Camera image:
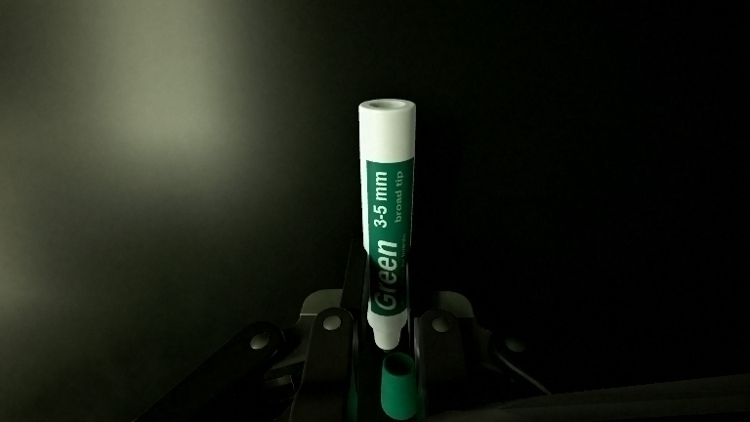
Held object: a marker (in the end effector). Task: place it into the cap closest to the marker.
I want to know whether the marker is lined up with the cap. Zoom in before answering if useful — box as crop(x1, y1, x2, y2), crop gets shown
crop(280, 250, 440, 410)
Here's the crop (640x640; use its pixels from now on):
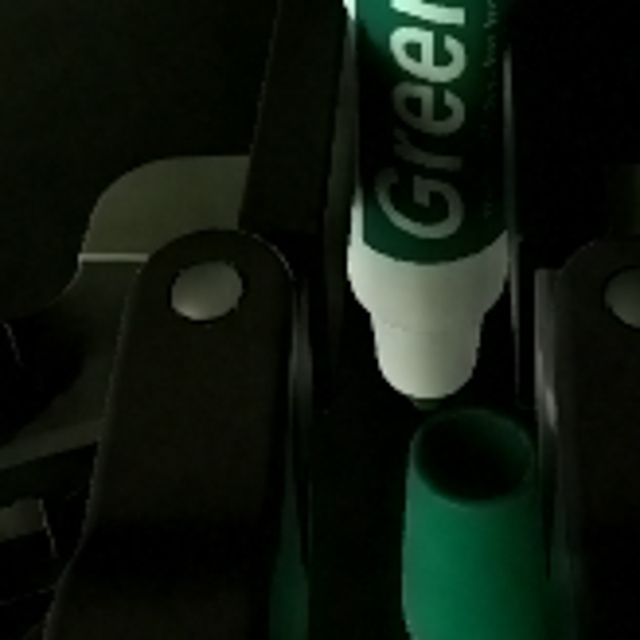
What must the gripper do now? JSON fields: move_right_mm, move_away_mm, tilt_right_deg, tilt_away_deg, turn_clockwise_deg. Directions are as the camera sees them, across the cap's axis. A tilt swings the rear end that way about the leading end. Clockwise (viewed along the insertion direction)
{"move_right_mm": 5.7, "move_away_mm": -0.1, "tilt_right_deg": 0, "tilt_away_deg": 11, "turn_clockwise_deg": 0}
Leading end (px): (426, 400)
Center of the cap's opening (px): (475, 453)
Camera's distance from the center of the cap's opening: 17.3 cm
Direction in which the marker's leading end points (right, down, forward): [0.02, 0.87, 0.49]
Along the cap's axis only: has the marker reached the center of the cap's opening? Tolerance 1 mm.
No
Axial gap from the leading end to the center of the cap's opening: 7.2 mm
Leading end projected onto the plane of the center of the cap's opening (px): (427, 451)
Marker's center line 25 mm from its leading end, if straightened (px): (426, 214)
